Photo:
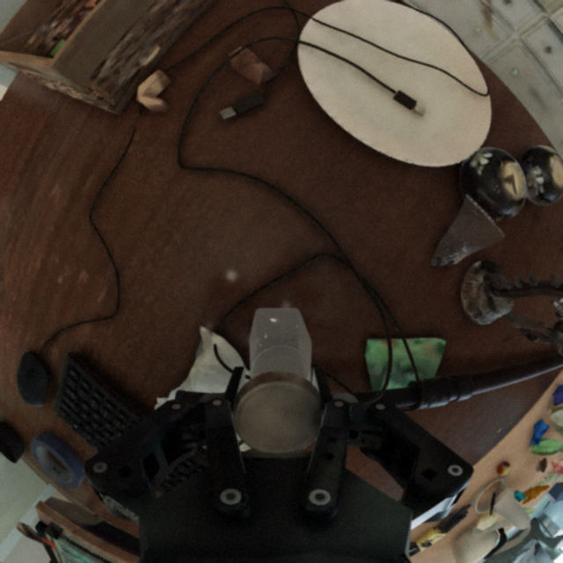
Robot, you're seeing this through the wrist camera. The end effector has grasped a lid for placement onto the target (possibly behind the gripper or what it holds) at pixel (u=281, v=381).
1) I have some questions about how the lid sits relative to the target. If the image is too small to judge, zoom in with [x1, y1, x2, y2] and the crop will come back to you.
[170, 320, 340, 490]
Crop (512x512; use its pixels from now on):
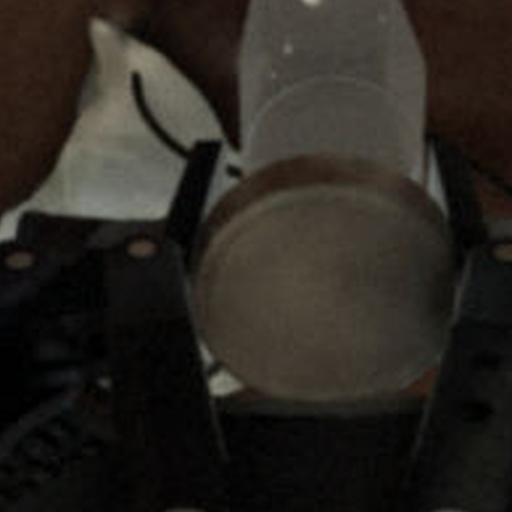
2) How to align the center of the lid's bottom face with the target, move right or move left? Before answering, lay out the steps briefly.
Leading end at (326, 272), target at (335, 185)
Gap along the axis ≈ 30.8 mm
Pushed straight on, it lands at (325, 186)
Its miss has a component of 10.2 px left
Scale that way ≈ 4.95 px/mm
Offset = 10.2 / 4.95 = 2.1 mm
=> Right
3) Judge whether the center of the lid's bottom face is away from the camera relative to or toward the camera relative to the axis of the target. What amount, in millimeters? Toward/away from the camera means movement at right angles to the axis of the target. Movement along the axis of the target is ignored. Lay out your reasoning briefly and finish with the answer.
Leading end at (326, 272), target at (335, 185)
Gap along the axis ≈ 30.8 mm
Pushed straight on, it lands at (325, 186)
Its miss has a component of 0.5 px away from the camera
Scale that way ≈ 4.25 px/mm
Offset = 0.5 / 4.25 = 0.1 mm
=> Away, 0.1 mm
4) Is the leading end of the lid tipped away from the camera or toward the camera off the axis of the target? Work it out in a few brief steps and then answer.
Leading end at (326, 272)
10 mm back along its center line: (326, 304)
If it were straight, that would be at (326, 307)
The difference has a component of 3.7 px toward the camera
At about 4.84 px/mm, that's 3.7 / 4.84 = 0.8 mm
Its back end leans asin(0.8 / 10) = 5° that way, so its leading end points away from the camera
=> Away
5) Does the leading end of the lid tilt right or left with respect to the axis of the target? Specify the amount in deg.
0 degrees
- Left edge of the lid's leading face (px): (192, 271)
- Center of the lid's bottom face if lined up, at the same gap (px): (338, 271)
